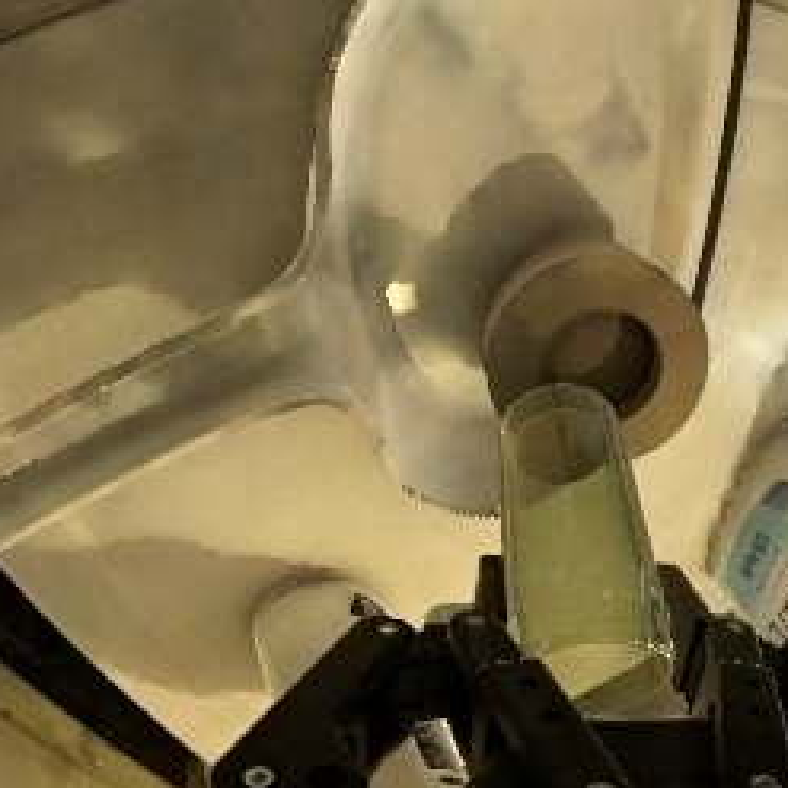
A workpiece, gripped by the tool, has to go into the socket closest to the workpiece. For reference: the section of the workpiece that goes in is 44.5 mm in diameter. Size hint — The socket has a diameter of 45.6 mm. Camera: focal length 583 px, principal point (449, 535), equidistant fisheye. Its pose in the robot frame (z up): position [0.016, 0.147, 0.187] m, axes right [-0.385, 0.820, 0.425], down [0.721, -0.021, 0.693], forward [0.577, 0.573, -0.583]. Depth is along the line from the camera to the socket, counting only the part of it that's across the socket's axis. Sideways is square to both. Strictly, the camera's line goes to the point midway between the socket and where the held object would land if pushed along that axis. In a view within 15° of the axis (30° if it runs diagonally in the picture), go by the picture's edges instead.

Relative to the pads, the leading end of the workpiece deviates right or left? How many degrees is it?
Left, 1°
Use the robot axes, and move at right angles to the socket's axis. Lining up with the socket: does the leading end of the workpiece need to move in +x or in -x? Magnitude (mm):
-x, 27 mm
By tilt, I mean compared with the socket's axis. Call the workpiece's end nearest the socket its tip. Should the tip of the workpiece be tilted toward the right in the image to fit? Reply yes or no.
no
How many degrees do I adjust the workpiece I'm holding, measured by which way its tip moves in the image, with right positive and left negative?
-5°
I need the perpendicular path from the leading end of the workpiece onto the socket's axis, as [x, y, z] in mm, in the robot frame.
[-27.4, 3.4, 1.9]
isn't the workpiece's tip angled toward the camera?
yes
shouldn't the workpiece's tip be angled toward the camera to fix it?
no
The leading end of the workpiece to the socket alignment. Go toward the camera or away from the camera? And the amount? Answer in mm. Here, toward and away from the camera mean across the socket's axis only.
Toward, 15 mm
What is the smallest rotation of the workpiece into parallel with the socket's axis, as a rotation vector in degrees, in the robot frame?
[3, -8, -5]
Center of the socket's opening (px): (601, 369)
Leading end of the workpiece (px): (559, 431)
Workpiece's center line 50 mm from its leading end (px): (573, 532)
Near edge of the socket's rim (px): (580, 312)
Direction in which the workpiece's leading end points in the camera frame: [0.04, -0.74, 0.67]
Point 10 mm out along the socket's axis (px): (607, 379)
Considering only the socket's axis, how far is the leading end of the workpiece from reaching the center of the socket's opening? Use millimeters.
Hard to tell from this far: probably 0 to 14 mm. A closer look would help.
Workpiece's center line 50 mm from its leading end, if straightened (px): (579, 510)
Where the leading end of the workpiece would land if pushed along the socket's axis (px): (557, 425)
